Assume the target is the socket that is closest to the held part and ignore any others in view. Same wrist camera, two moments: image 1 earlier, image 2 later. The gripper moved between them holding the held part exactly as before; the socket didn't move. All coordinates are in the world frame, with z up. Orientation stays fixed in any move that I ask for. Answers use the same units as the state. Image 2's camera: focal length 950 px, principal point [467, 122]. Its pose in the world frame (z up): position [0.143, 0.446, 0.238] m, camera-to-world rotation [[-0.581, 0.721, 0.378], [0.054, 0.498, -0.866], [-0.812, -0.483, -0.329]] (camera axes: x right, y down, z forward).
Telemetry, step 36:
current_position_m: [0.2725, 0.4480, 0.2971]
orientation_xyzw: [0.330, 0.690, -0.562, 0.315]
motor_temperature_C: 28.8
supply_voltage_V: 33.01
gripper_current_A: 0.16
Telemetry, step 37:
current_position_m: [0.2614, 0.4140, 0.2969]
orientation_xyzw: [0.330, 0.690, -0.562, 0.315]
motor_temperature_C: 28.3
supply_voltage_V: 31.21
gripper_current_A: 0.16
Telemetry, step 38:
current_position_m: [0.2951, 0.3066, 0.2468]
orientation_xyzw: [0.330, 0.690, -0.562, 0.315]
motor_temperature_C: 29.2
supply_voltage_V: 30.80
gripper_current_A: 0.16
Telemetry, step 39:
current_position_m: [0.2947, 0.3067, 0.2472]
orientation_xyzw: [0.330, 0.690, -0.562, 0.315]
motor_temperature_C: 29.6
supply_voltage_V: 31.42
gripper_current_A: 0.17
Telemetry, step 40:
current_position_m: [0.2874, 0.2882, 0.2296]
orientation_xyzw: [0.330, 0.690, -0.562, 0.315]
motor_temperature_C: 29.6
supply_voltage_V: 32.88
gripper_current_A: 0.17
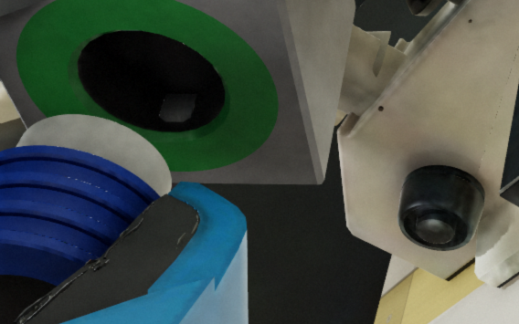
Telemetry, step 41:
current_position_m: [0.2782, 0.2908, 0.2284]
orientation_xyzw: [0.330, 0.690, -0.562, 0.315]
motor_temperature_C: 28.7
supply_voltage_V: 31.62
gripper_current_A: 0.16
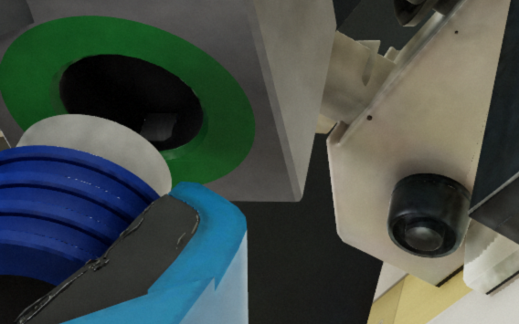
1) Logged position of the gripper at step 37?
[0.2614, 0.4140, 0.2969]
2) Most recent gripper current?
0.16 A
